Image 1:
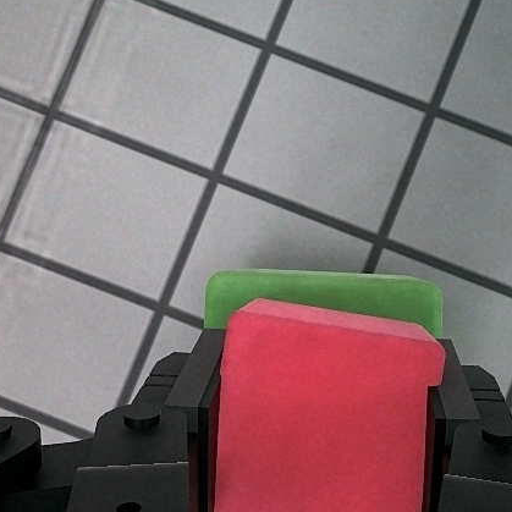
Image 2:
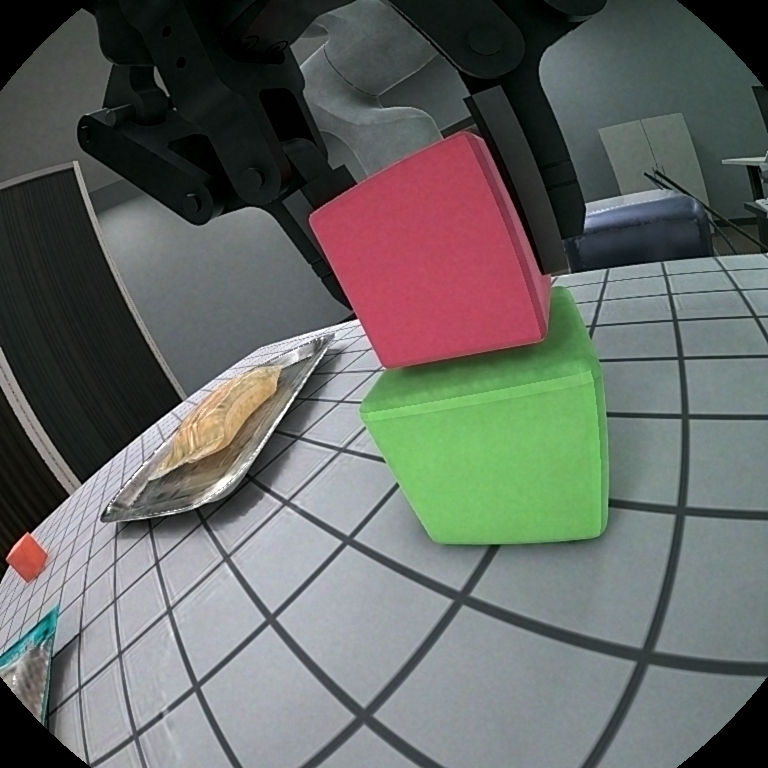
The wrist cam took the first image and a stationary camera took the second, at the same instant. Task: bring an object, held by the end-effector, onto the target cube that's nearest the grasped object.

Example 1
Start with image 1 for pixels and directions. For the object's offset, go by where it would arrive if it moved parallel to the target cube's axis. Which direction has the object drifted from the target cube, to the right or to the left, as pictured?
It has drifted to the right.

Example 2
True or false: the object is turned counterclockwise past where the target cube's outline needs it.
False

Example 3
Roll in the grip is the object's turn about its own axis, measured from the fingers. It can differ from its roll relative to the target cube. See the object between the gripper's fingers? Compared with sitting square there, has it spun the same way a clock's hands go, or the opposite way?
It has spun the same way as a clock's hands, by 7°.

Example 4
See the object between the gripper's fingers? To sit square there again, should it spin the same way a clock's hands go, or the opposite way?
It should spin the opposite way to a clock's hands, by 7°.

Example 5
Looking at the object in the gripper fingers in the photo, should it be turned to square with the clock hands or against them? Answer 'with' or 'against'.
against
